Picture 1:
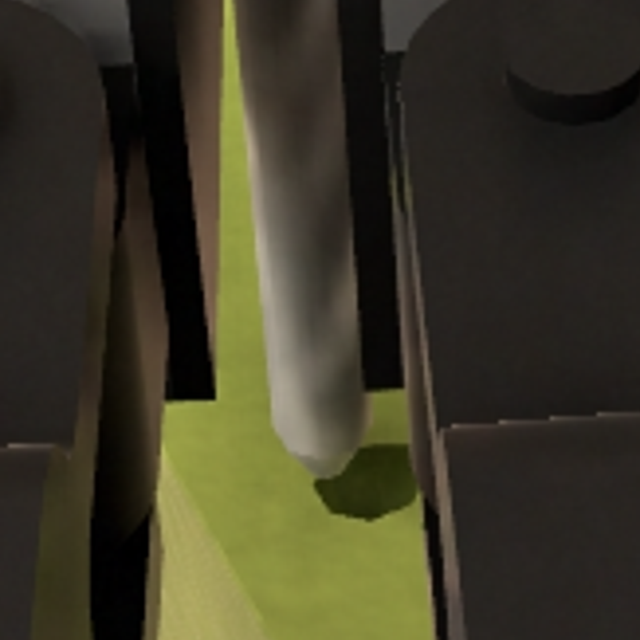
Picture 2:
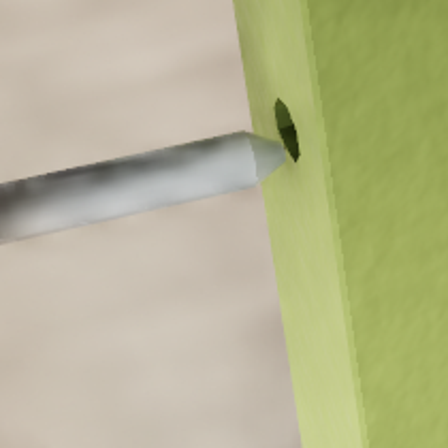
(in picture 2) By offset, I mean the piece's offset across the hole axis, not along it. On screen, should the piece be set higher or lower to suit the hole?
higher
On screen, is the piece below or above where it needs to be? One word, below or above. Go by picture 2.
below
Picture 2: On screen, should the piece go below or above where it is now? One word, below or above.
above
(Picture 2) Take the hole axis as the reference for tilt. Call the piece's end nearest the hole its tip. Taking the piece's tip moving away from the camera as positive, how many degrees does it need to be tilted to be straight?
3°
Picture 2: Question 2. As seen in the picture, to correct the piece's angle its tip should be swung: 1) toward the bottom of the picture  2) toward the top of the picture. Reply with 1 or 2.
2
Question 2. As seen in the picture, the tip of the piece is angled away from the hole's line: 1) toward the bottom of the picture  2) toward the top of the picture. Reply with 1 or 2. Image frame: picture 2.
1
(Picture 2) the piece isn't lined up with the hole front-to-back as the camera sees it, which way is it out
forward, toward the camera
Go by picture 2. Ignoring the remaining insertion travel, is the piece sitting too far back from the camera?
No.
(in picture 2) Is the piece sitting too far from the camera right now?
No
